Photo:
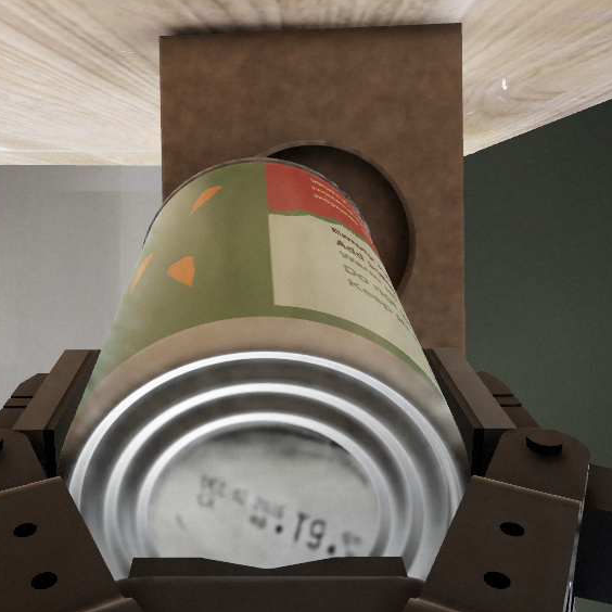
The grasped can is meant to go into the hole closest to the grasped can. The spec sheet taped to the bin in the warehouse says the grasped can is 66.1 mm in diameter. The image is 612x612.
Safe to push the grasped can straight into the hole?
Not yet. Swing the grasped can's tail end 6° left and 18° toward the top of the picture, pivoting on its leading end. Move the grasped can 13.9 mm right and 6.6 mm toward the top of the picture. Then push it straight in.
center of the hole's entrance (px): (310, 243)
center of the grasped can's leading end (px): (258, 271)
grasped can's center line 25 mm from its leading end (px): (259, 309)
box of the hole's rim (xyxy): [207, 139, 416, 347]
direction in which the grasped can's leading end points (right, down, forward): [0.00, -0.33, 0.94]
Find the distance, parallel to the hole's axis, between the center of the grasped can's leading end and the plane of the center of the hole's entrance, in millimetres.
Can't tell exactly from nearly end-on: probably 11 to 36 mm. A look from the side would settle it.
